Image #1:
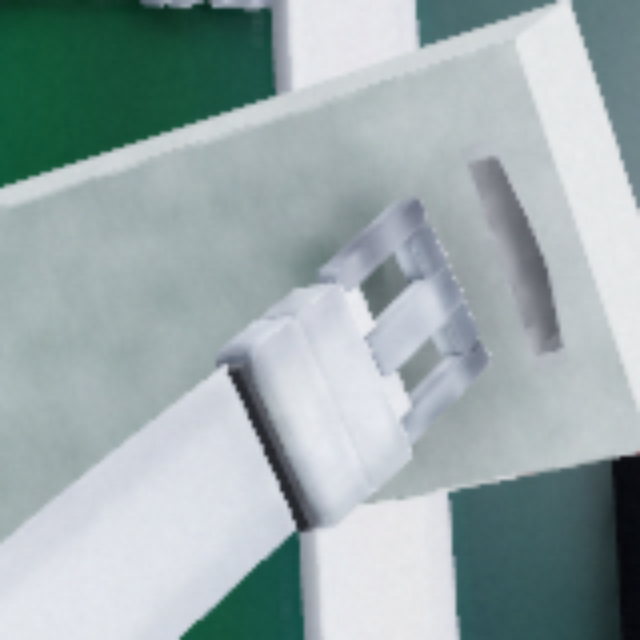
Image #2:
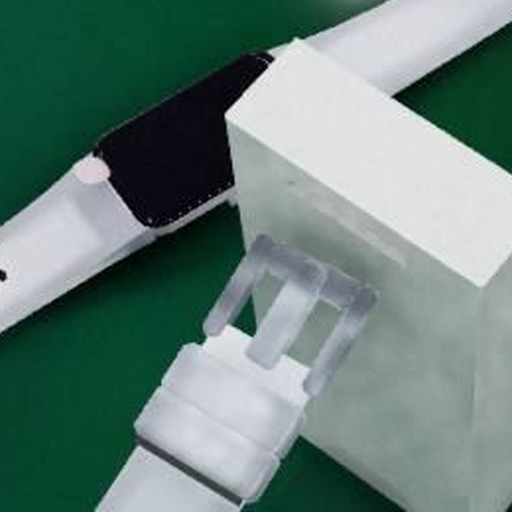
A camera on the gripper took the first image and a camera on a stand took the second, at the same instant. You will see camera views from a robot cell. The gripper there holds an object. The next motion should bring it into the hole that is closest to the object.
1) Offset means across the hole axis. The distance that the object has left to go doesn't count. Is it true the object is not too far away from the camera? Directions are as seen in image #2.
No
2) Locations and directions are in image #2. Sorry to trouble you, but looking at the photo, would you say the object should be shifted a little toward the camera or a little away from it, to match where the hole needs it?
toward
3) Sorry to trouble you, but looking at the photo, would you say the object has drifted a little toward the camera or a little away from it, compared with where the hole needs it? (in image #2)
away
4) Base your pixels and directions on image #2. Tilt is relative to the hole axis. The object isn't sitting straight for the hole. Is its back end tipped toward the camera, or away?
Away
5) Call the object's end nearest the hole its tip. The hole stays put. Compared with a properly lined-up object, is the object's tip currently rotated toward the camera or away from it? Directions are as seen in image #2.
The tip is rotated 10° toward the camera.
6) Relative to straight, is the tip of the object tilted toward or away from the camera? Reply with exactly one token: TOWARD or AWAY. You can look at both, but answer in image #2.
TOWARD
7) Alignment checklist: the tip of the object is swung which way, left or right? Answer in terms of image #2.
left
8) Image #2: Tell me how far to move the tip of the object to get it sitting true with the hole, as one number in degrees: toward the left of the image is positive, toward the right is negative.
-8°
